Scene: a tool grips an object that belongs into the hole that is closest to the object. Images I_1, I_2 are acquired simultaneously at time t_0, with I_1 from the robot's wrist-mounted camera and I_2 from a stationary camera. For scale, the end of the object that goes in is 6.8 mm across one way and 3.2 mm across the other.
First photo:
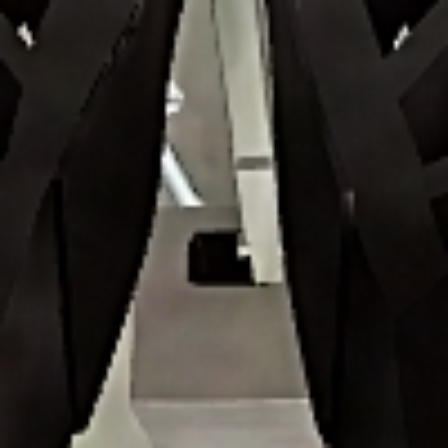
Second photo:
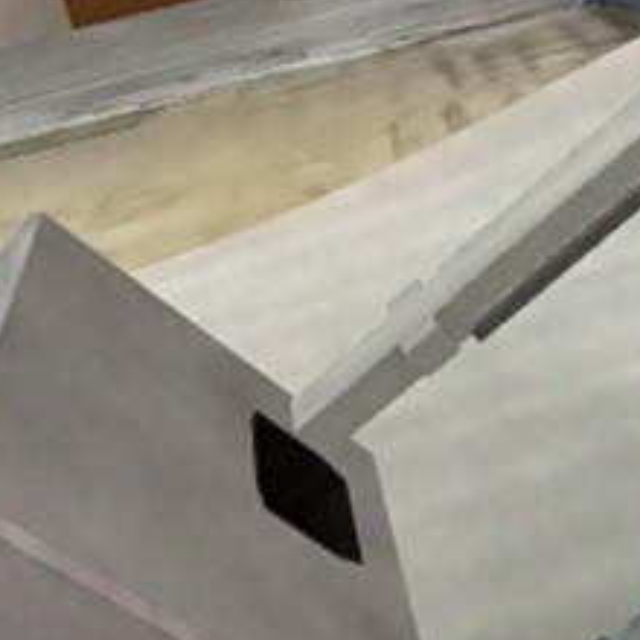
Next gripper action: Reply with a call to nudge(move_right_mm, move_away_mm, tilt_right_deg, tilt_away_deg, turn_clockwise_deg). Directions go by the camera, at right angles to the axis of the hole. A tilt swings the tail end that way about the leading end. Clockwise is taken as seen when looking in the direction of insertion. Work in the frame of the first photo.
nudge(-4.6, 6.0, -1, -6, 2)
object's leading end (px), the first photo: (268, 274)
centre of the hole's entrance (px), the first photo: (232, 257)
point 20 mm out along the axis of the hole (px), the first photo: (220, 201)
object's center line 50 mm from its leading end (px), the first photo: (242, 68)
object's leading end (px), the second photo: (307, 429)
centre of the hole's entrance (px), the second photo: (305, 486)
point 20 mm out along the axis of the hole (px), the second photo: (506, 282)
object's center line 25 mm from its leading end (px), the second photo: (624, 159)
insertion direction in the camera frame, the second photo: [-0.69, 0.67, 0.27]
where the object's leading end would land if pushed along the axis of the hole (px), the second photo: (249, 489)
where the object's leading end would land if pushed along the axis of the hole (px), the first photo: (270, 288)
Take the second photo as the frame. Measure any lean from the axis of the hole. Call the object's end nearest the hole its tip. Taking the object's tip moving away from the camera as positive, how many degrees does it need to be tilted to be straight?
2°
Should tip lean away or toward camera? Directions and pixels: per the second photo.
away
